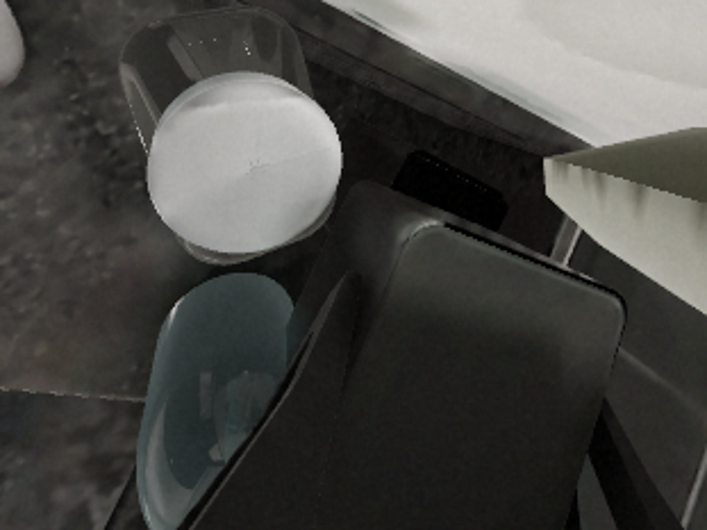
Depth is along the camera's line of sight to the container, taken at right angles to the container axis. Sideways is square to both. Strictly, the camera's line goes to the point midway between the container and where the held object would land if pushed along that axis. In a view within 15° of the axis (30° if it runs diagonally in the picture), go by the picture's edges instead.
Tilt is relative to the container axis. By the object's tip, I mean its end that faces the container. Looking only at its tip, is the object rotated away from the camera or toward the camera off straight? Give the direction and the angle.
Away from the camera, 11°
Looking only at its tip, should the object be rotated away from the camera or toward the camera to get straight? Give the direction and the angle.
Toward the camera, 11°
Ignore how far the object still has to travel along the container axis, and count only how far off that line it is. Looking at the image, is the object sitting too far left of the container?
Yes
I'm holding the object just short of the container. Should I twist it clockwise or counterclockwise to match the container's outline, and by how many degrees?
Clockwise, 3 degrees.
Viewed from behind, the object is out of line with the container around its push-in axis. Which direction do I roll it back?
Clockwise
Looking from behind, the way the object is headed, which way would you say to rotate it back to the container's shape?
Clockwise.
